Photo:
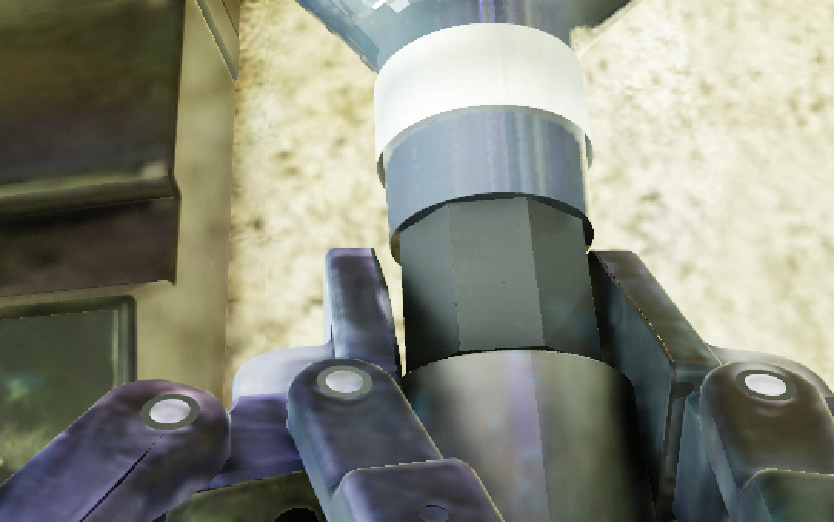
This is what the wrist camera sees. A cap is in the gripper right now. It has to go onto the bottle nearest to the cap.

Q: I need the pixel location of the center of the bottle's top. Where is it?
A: [504, 385]
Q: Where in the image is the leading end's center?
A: [505, 400]
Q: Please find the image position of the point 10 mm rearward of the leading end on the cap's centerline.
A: [512, 477]
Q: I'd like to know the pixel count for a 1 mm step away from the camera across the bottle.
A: 2.8
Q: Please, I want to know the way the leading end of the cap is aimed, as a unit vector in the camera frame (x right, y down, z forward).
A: [0.03, -0.83, 0.56]
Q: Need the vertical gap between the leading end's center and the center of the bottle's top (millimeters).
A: 3
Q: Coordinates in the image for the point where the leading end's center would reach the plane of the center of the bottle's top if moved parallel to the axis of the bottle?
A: [502, 376]
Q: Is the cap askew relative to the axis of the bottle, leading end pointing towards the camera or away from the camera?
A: Away
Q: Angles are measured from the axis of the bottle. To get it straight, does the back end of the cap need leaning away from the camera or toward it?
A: Away from the camera
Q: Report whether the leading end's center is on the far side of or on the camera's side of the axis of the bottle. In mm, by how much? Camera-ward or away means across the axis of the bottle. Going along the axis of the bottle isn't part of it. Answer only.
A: 3 mm to the camera's side
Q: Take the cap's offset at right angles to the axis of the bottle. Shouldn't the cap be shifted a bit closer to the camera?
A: No
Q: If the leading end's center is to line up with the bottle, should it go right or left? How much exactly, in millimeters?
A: 0 mm
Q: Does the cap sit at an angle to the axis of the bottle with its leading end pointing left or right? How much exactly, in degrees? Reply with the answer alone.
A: 0°
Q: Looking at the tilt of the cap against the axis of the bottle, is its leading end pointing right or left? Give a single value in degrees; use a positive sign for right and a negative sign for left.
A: 0
